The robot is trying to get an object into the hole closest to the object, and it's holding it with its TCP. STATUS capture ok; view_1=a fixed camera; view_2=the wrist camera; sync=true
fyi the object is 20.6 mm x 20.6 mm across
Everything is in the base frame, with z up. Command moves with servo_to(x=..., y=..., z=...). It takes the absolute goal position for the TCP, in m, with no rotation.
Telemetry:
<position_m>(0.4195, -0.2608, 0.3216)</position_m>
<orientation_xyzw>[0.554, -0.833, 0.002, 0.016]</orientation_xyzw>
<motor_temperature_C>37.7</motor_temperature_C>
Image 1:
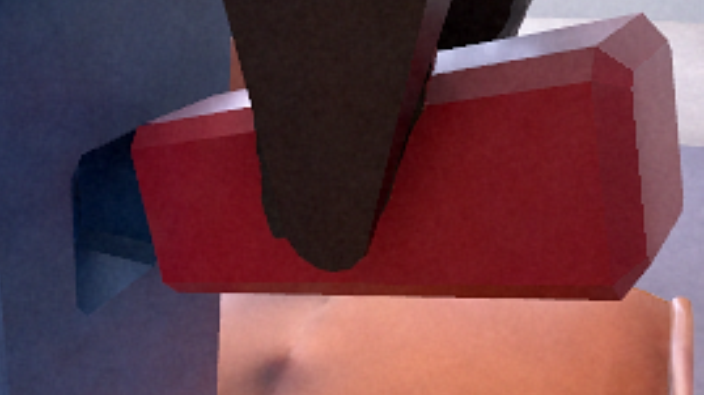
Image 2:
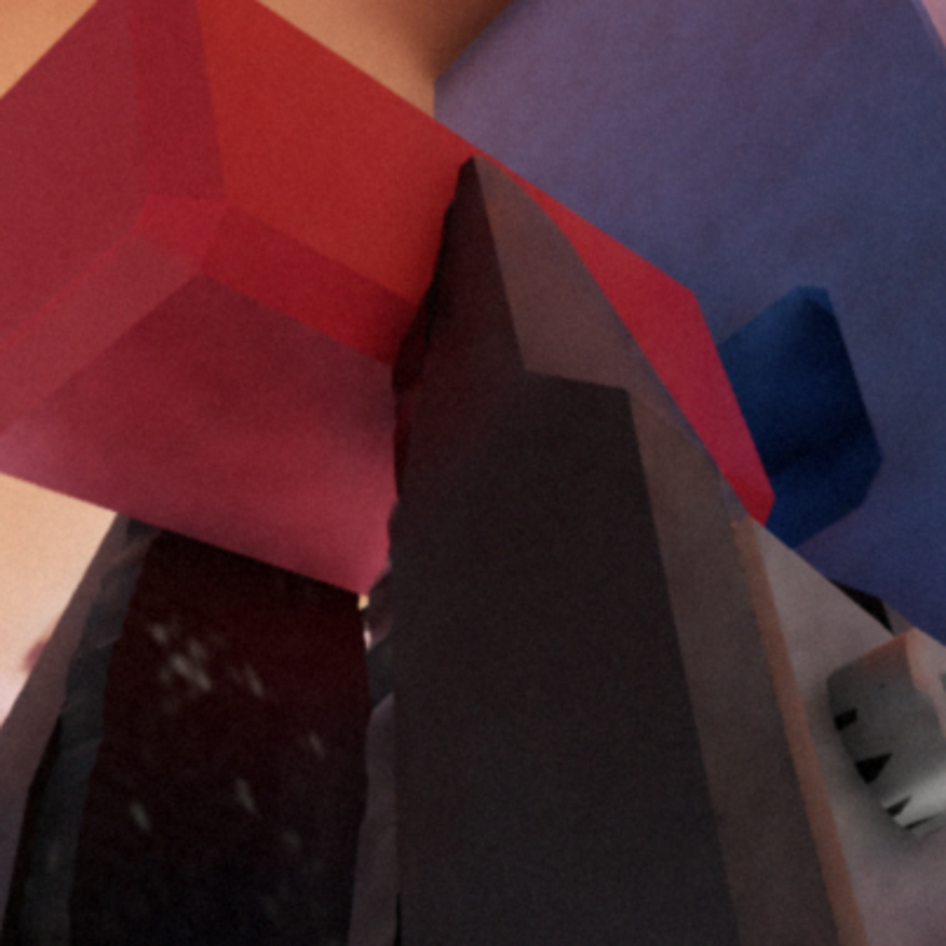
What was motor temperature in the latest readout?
37.7 C
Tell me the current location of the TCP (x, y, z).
(0.4195, -0.2608, 0.3216)
